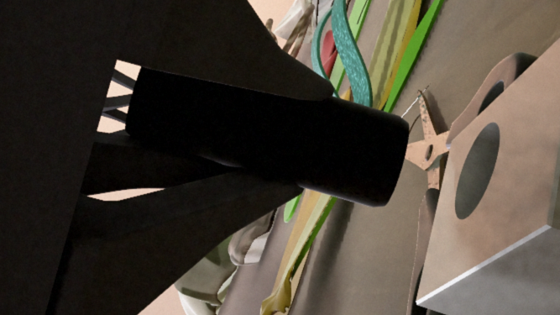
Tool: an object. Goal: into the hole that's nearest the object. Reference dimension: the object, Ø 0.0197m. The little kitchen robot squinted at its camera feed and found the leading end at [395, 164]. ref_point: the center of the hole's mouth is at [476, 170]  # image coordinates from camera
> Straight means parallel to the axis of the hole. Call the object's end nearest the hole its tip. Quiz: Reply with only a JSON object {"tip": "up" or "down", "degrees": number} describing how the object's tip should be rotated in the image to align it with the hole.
{"tip": "down", "degrees": 4}
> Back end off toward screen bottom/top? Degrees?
Toward screen bottom, 4°
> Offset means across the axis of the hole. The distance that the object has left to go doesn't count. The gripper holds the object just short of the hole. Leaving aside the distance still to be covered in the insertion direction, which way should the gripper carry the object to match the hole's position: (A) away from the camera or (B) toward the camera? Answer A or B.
B
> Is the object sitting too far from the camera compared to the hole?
Yes
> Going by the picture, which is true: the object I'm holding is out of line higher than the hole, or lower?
lower
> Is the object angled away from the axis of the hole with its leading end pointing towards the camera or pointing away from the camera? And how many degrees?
Towards, 2°
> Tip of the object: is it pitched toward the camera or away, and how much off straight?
Toward, 2°
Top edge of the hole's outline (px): [493, 122]
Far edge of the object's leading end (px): [388, 160]
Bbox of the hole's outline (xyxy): [455, 122, 499, 219]
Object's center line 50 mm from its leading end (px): [160, 95]
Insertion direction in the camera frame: [0.93, 0.34, 0.14]
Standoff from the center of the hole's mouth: 16.3 mm
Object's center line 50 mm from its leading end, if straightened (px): [164, 80]
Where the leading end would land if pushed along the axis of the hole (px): [466, 190]
